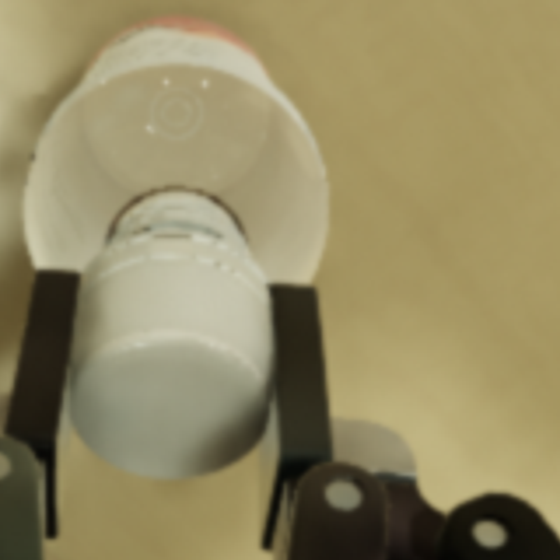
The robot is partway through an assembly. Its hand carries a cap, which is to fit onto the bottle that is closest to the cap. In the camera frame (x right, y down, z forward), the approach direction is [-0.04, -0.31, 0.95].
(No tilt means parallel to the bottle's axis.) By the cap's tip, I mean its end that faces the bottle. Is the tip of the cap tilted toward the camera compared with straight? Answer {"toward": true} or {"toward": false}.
{"toward": true}
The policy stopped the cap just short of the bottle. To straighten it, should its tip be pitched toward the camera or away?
Its tip should be pitched away from the camera.
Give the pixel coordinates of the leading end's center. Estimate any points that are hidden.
(174, 311)
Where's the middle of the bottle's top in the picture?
(176, 294)
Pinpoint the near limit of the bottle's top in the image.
(176, 219)
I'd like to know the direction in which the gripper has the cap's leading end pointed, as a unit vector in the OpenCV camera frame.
[0.00, -0.62, 0.78]
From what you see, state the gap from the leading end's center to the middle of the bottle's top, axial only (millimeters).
6.8 mm
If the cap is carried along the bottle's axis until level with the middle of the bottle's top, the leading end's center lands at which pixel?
(174, 297)
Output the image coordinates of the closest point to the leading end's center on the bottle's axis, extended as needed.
(176, 307)
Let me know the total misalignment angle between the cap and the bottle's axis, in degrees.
20°
